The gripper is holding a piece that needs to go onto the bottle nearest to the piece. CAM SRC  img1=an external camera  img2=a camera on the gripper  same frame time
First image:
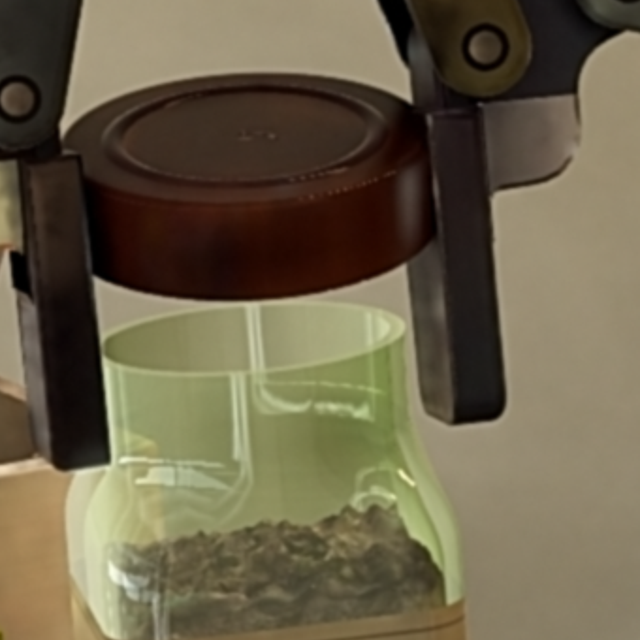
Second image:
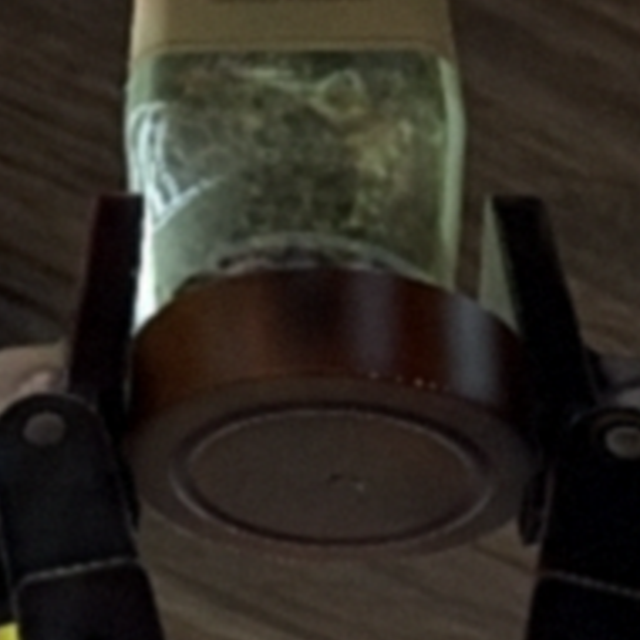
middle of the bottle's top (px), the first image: (244,337)
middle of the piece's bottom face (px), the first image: (249,229)
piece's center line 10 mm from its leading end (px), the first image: (245,152)
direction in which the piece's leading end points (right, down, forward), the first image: [0.04, 0.93, 0.37]
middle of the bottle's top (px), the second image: (297,346)
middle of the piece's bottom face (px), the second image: (325,377)
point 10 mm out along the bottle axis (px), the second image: (300,412)
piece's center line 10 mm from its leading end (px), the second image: (328,460)
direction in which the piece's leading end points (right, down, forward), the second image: [0.08, -0.73, 0.68]
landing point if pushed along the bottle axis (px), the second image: (322,301)
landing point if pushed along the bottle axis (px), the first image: (256,321)
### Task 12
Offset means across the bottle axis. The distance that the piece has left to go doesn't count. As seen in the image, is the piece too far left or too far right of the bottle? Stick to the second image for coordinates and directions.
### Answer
Too far right
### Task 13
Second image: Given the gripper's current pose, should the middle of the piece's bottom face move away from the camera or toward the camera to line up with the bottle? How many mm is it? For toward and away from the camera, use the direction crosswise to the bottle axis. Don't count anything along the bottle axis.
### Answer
away, 7.8 mm
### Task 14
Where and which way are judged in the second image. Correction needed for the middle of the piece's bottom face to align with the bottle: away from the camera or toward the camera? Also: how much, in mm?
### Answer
away, 7.8 mm
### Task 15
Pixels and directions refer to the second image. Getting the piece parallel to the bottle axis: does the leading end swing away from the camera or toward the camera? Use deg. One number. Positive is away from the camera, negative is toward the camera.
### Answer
10
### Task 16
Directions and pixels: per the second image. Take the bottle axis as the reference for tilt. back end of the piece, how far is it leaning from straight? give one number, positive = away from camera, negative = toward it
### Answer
+10°
